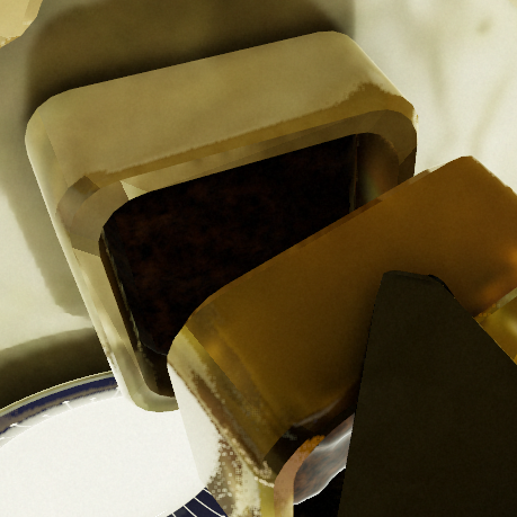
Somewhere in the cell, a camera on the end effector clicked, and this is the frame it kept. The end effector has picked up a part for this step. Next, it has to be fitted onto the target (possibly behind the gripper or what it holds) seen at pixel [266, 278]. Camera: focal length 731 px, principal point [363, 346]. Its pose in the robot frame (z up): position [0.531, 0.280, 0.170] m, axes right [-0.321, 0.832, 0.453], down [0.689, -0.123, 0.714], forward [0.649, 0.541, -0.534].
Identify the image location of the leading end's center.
[322, 325]
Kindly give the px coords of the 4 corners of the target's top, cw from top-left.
[46, 197], [426, 92], [399, 327], [139, 427]
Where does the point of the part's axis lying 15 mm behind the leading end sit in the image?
[358, 364]
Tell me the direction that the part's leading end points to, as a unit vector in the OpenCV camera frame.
[-0.64, -0.69, 0.34]
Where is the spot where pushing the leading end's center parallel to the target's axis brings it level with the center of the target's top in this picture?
[298, 285]
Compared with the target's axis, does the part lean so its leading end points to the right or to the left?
left
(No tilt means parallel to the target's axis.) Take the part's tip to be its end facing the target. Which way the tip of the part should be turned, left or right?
It should be turned to the right.
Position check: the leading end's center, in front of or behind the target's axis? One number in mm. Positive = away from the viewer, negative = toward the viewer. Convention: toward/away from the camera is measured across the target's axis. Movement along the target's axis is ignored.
10
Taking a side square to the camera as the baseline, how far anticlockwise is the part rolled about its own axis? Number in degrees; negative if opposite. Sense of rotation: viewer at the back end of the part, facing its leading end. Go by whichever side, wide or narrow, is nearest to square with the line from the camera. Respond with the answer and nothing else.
-23
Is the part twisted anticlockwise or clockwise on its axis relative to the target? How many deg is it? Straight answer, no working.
anticlockwise, 1°
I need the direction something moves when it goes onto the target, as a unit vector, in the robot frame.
[0.00, 0.00, -1.00]
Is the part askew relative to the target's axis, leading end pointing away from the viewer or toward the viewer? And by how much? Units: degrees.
toward, 11°
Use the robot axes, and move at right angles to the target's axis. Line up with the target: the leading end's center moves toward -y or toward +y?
-y
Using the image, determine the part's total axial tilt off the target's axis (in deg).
15°
